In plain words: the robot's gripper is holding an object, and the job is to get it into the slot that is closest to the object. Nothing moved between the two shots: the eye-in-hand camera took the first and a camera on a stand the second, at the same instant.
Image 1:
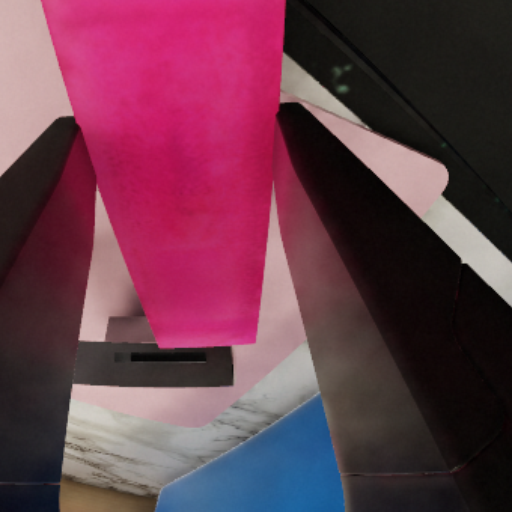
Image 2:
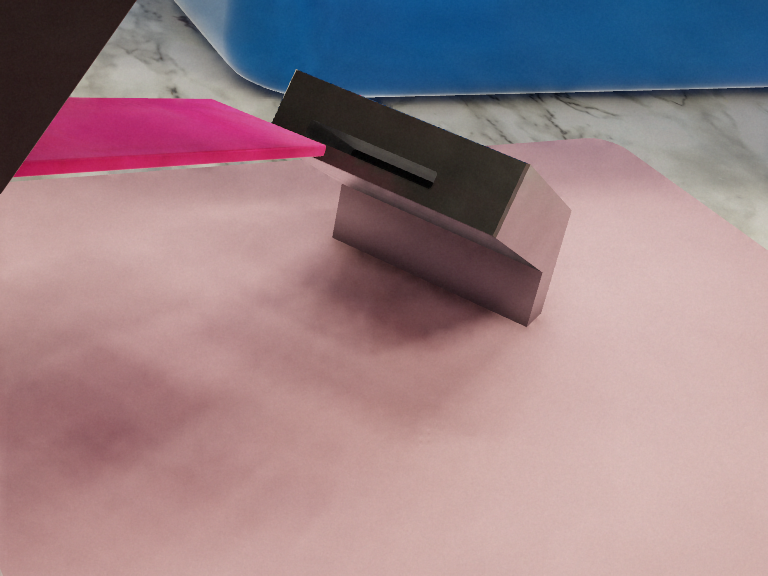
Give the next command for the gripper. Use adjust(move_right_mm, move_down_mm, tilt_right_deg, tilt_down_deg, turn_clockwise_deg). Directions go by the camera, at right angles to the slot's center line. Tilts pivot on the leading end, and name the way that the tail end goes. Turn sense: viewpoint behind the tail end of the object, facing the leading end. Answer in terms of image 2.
adjust(16.5, 3.6, 10, -15, 1)
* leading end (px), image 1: (207, 344)
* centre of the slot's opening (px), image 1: (159, 358)
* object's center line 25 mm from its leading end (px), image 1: (202, 312)
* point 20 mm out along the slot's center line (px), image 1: (147, 358)
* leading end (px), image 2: (267, 126)
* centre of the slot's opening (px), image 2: (369, 153)
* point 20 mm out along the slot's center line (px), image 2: (332, 126)
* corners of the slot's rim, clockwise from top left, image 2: (311, 118), (438, 172), (430, 189), (304, 135)
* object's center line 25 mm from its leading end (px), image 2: (186, 128)
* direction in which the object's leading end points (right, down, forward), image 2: [0.47, -0.13, 0.87]
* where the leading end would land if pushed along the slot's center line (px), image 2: (293, 143)
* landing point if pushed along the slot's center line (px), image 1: (210, 344)
